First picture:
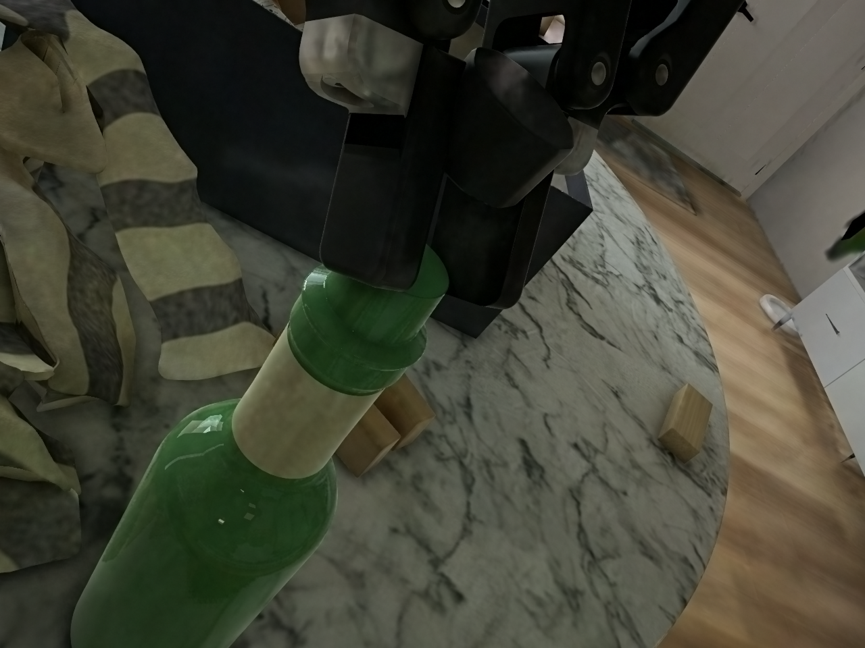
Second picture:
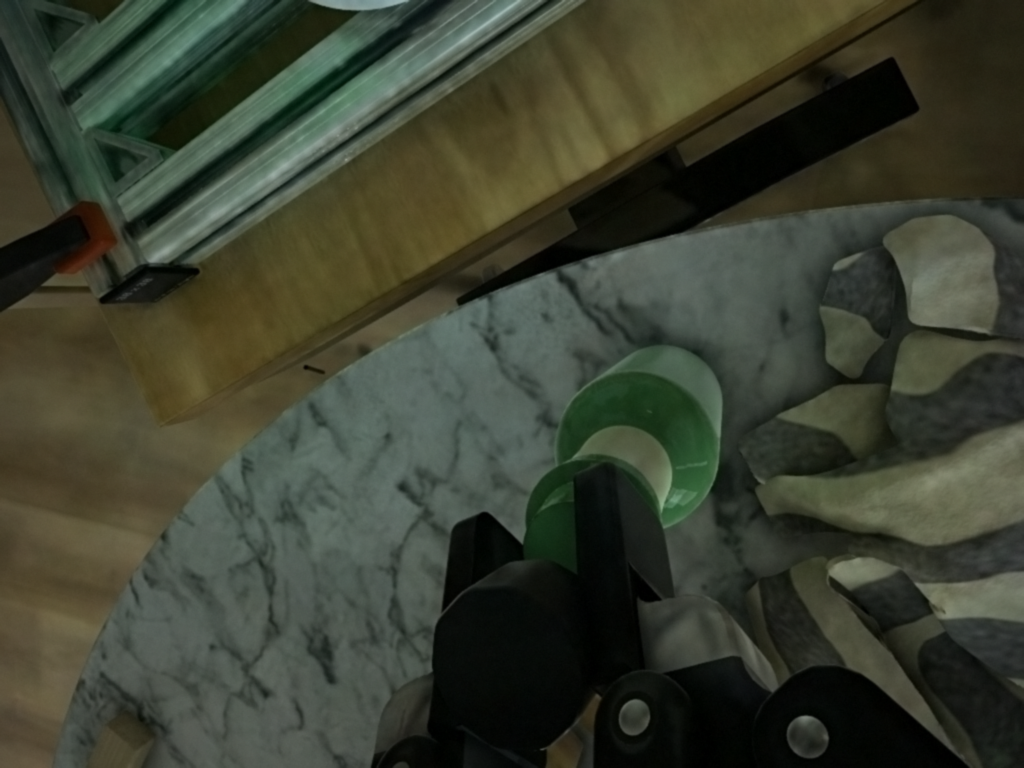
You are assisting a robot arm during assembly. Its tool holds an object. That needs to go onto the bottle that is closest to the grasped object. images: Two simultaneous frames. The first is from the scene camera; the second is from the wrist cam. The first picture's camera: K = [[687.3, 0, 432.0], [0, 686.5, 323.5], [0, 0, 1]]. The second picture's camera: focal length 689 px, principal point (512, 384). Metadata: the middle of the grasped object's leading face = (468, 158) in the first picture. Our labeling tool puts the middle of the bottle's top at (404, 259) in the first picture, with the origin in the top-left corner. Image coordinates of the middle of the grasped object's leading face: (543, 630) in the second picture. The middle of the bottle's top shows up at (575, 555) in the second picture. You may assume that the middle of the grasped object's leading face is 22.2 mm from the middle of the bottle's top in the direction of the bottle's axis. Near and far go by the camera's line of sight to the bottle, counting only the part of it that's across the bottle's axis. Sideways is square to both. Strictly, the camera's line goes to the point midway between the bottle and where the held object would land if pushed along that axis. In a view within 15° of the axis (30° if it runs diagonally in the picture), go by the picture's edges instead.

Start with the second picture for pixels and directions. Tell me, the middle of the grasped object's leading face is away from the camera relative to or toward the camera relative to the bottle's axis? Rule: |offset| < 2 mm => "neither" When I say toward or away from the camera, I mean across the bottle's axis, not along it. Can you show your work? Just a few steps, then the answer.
The second picture: leading end at (543, 630), bottle at (575, 555)
The first picture: leading end at (468, 158), bottle at (404, 259)
Let g be the gap along the axis, d the offset away from the second picture's camera, and s the offset to the right in the second picture
s ≈ 1.5 mm
In the second picture it looks 12.2 mm out along the axis: 0.42 g + 0.91 d - 0.01 s = 12.2
In the first picture it looks 20.7 mm out along the axis: 0.85 g + 0.51 d + 0.09 s = 20.7
Solving: g = 22.3 mm, d = 3.1 mm
Final answer: away
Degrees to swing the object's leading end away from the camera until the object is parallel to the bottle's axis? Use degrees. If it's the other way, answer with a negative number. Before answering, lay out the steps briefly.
Leading end at (543, 630)
10 mm back along its center line: (516, 657)
If it were straight, that would be at (524, 665)
The difference has a component of 1.7 px toward the camera
At about 6.32 px/mm, that's 1.7 / 6.32 = 0.3 mm
Its rear end leans asin(0.3 / 10) = 2° that way, so its leading end points away from the camera
Final answer: -2
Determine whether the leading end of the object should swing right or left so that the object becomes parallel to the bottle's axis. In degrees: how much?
8 degrees left
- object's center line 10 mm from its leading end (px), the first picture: (507, 117)
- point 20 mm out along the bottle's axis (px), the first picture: (461, 177)
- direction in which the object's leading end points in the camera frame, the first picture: [-0.61, 0.54, 0.59]
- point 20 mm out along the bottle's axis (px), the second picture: (547, 603)
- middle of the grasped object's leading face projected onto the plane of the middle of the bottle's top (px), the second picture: (574, 573)
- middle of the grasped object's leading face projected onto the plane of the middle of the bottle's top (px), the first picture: (406, 249)
